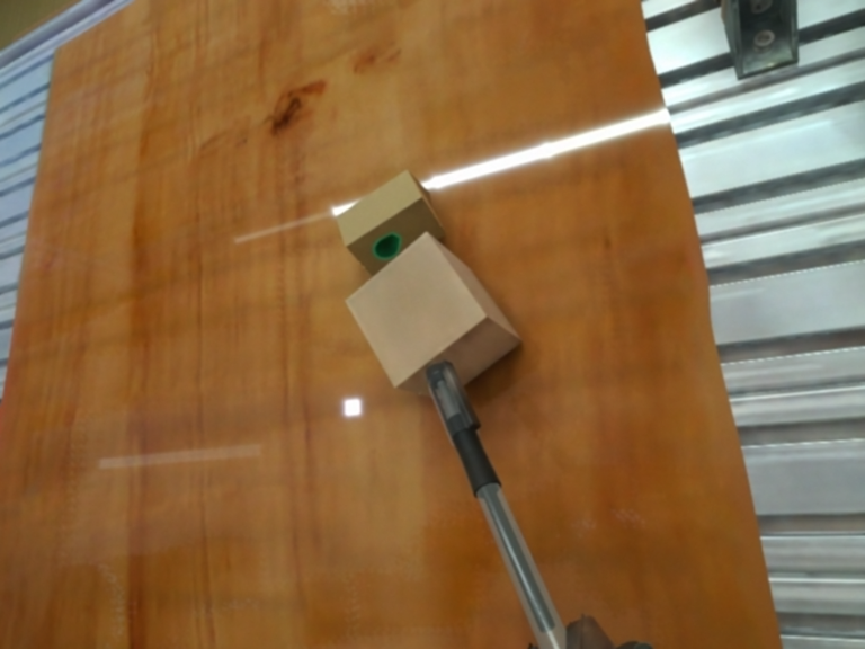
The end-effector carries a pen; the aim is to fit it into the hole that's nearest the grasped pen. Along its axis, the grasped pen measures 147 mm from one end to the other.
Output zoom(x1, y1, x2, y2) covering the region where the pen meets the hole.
zoom(290, 220, 580, 510)
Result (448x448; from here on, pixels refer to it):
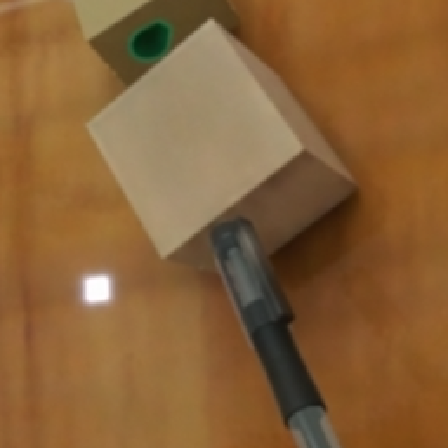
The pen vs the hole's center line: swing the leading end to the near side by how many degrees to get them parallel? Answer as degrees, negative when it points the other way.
2
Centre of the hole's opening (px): (151, 41)
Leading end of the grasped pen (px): (228, 230)
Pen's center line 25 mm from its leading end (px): (255, 290)
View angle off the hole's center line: 37 degrees
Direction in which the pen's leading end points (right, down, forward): [-0.30, -0.63, 0.72]
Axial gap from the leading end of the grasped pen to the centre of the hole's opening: 101.6 mm
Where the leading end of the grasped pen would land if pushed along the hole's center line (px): (152, 41)
